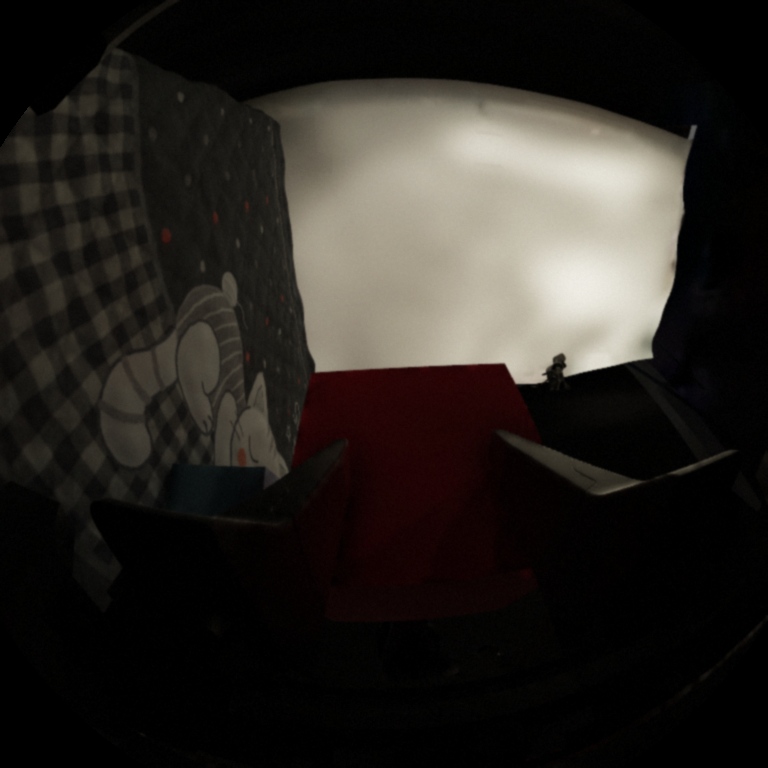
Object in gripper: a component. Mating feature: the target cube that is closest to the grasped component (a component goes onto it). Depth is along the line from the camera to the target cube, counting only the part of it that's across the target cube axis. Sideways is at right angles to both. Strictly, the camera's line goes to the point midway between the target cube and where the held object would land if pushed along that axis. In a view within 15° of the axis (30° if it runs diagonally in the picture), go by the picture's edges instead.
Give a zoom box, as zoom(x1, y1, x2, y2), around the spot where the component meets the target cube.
zoom(170, 210, 620, 660)
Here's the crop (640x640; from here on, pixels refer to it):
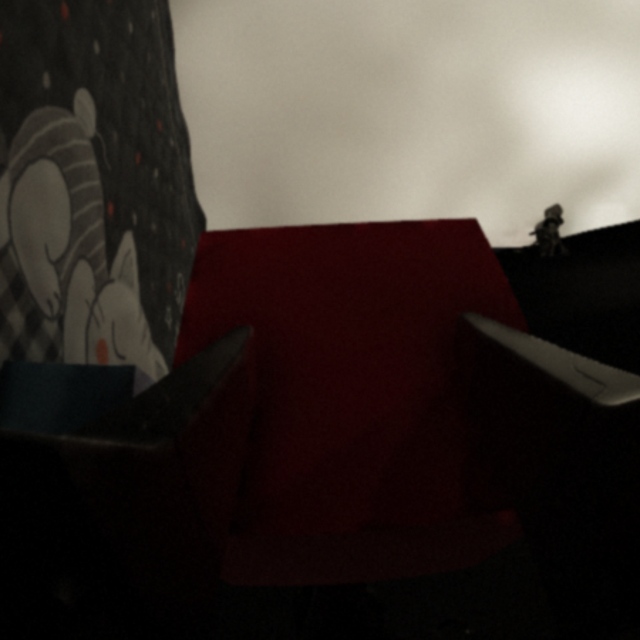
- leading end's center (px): (211, 429)
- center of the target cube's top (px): (158, 456)
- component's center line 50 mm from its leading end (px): (352, 425)
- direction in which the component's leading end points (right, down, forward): [-1.00, 0.05, 0.00]
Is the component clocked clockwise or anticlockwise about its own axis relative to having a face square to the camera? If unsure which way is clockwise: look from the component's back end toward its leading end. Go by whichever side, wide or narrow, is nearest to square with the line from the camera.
clockwise
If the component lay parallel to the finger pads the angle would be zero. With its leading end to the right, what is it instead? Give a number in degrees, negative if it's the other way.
-89
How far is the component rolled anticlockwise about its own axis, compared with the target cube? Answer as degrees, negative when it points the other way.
-18
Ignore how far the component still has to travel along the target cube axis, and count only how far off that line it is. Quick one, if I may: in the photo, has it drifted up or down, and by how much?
Up, 11.1 mm
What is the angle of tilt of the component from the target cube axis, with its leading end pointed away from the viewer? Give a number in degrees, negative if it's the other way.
1
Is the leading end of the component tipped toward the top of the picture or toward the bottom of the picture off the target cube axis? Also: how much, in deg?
0 deg
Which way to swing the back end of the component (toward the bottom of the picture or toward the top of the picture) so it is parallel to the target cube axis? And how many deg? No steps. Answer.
0 deg
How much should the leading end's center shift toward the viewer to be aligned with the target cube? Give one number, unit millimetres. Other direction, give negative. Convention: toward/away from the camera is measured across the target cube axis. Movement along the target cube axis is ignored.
-13.4
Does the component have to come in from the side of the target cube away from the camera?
No
